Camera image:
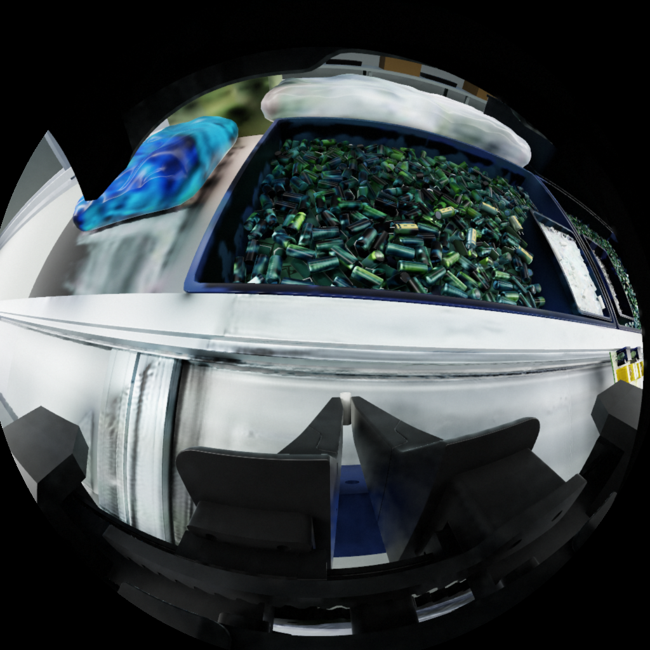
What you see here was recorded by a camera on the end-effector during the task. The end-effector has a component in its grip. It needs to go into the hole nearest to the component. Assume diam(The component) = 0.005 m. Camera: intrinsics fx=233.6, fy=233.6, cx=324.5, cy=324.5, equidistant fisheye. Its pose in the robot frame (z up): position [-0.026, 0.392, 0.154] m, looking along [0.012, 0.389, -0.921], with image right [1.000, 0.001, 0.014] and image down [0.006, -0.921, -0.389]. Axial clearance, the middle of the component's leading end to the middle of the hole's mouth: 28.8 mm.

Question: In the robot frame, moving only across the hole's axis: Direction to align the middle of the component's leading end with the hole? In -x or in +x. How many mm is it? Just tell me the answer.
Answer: +x, 2.8 mm

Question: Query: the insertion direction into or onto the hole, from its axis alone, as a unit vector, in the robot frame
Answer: [0.00, -1.00, 0.00]

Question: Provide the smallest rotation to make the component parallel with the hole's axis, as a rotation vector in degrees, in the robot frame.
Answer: [-16, 0, -2]

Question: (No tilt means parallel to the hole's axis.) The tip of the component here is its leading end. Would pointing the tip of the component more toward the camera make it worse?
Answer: No

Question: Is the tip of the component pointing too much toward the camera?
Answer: No

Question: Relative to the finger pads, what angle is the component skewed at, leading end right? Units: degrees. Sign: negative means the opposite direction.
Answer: 0

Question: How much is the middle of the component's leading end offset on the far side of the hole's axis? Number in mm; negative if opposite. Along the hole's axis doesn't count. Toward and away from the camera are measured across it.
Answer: -0.5

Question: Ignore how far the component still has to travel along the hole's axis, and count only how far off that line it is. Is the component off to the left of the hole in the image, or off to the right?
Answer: It's off to the left.

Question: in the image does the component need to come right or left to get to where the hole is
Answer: right
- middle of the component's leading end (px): (345, 424)
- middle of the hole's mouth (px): (352, 482)
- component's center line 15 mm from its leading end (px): (345, 393)
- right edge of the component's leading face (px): (351, 423)
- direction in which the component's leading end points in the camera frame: [0.03, 0.99, -0.13]
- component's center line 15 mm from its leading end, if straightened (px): (345, 392)
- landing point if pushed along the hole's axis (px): (346, 482)
